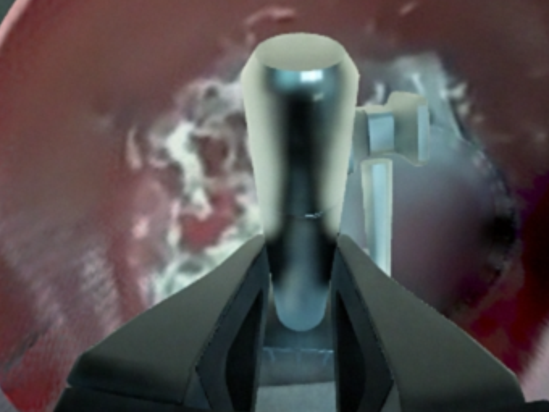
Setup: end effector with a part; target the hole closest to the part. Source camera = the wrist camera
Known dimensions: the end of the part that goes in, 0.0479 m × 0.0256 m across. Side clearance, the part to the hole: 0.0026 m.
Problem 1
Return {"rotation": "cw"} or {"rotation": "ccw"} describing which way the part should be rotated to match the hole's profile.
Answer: {"rotation": "ccw"}
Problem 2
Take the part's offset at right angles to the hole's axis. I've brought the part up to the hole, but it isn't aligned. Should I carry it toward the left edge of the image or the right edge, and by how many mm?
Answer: The right edge, 3.6 mm
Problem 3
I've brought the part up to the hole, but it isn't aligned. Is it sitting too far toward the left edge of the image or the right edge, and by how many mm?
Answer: The left edge, 3.6 mm
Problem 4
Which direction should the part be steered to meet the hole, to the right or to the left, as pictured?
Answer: It should be steered to the right.
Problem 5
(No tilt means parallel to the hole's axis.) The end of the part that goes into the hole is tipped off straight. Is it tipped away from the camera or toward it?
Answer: away
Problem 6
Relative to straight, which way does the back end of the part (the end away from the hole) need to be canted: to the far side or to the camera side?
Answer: Far side
